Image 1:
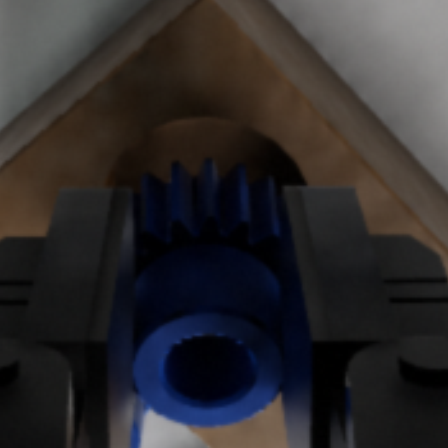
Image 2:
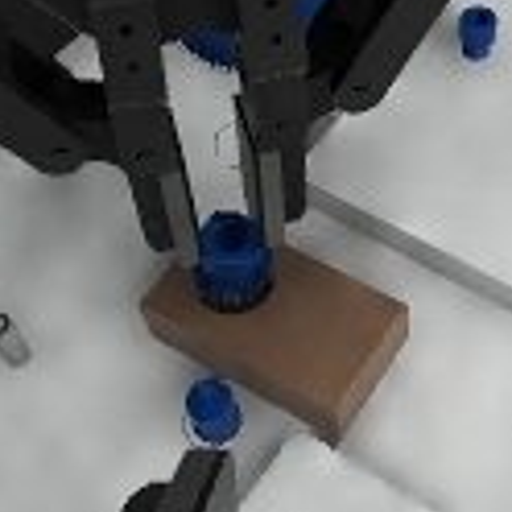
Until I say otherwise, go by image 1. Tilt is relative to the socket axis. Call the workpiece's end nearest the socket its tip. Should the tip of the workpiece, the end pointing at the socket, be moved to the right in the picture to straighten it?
Yes

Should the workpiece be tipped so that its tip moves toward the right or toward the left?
Its tip should move toward the right.

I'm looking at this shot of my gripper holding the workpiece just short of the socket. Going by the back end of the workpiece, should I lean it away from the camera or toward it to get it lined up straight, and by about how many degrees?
Toward the camera, 10°

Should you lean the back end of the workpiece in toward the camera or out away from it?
toward
